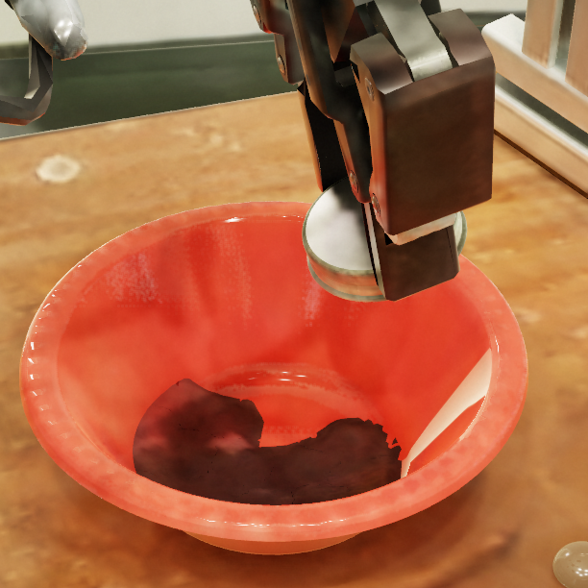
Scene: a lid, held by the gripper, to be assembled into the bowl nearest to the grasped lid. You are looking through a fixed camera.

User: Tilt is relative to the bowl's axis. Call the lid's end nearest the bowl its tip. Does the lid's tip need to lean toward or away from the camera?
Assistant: It needs to lean toward the camera.
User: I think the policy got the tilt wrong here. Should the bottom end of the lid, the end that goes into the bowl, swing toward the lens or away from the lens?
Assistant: toward
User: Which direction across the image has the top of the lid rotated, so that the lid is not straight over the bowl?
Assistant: Left
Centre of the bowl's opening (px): [272, 346]
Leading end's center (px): [387, 243]
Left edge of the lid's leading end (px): [307, 257]
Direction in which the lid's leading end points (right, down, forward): [0.27, 0.68, 0.68]
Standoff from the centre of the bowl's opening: 41 mm
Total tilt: 17°
